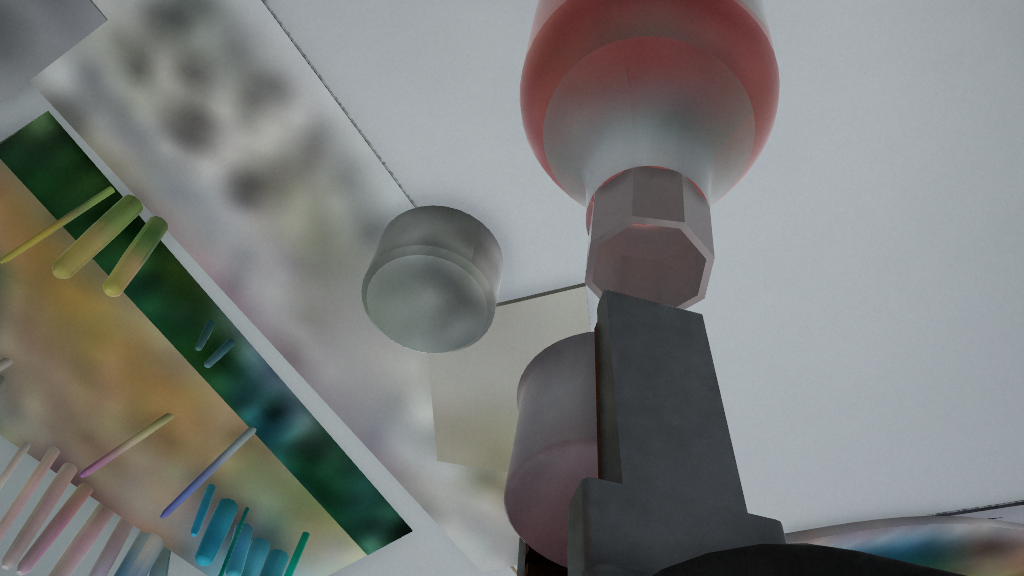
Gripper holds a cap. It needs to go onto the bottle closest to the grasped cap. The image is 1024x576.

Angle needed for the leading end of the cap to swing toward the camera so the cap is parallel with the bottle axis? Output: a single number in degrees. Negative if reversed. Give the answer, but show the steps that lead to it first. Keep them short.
Leading end at [613, 406]
10 mm back along its center line: [610, 451]
If it were straight, that would be at [611, 451]
The difference has a component of 0.2 px away from the camera
At about 4.59 px/mm, that's 0.2 / 4.59 = 0.0 mm
Its back end leans asin(0.0 / 10) = 0° that way
=> 0
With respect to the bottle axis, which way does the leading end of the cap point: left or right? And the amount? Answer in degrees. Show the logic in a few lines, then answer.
Leading end at [613, 406]
10 mm back along its center line: [610, 451]
If it were straight, that would be at [611, 451]
The difference has a component of 1.4 px left
At about 6.57 px/mm, that's 1.4 / 6.57 = 0.2 mm
Its back end leans asin(0.2 / 10) = 1° that way, so its leading end points right
=> 1° right
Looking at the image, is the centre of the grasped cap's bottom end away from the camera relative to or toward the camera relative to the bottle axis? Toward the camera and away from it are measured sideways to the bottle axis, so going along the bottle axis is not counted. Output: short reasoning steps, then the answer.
Leading end at [613, 406], bottle at [647, 270]
Gap along the axis ≈ 32.4 mm
Pushed straight on, it lands at [618, 288]
Its miss has a component of 18.2 px away from the camera
Scale that way ≈ 4.33 px/mm
Offset = 18.2 / 4.33 = 4.2 mm
=> Away
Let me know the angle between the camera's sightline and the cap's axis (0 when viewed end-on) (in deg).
44
